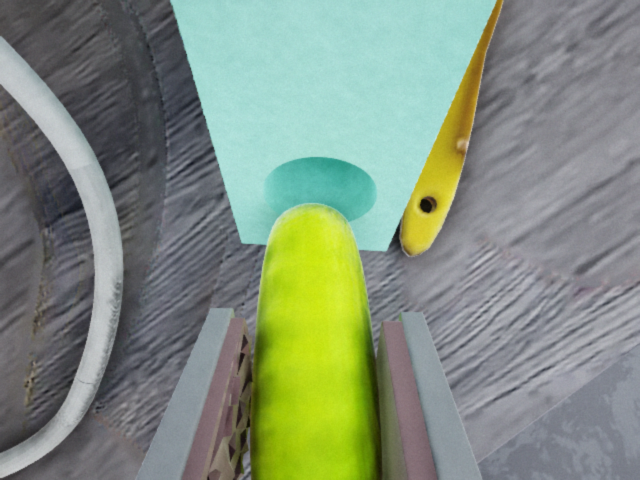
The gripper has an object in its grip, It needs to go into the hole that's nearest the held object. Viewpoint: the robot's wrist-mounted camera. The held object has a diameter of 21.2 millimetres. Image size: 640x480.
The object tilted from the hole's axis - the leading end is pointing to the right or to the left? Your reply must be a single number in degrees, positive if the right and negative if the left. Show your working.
Leading end at [311, 215]
30 mm back along its center line: [314, 359]
If it were straight, that would be at [302, 359]
The difference has a component of 12.2 px to the right
At about 5.72 px/mm, that's 12.2 / 5.72 = 2.1 mm
Its rear end leans asin(2.1 / 30) = 4° that way, so its leading end points to the left
Final answer: -4
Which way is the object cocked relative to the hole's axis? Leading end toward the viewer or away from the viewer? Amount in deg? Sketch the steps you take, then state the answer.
Leading end at [311, 215]
30 mm back along its center line: [314, 359]
If it were straight, that would be at [302, 359]
The difference has a component of 0.0 px toward the viewer
At about 1.18 px/mm, that's 0.0 / 1.18 = 0.0 mm
Its rear end leans asin(0.0 / 30) = 0° that way
Final answer: 0°
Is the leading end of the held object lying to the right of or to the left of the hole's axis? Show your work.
Leading end at [311, 215], hole at [319, 196]
Gap along the axis ≈ 0.9 mm
Pushed straight in, it lands at [311, 211]
Its miss has a component of 7.5 px to the left
Scale that way ≈ 4.79 px/mm
Offset = 7.5 / 4.79 = 1.6 mm
Final answer: left
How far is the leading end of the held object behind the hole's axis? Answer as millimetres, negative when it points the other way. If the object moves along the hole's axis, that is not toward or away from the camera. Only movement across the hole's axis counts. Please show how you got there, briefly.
Leading end at [311, 215], hole at [319, 196]
Gap along the axis ≈ 0.9 mm
Pushed straight in, it lands at [311, 211]
Its miss has a component of 16.3 px away from the viewer
Scale that way ≈ 2.75 px/mm
Offset = 16.3 / 2.75 = 5.9 mm
Final answer: 5.9
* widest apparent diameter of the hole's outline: 115 px
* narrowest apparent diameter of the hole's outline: 69 px
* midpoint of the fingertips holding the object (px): [316, 357]
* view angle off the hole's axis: 54°
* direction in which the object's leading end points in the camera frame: [-0.03, -0.87, 0.49]
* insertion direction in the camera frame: [0.04, -0.87, 0.49]
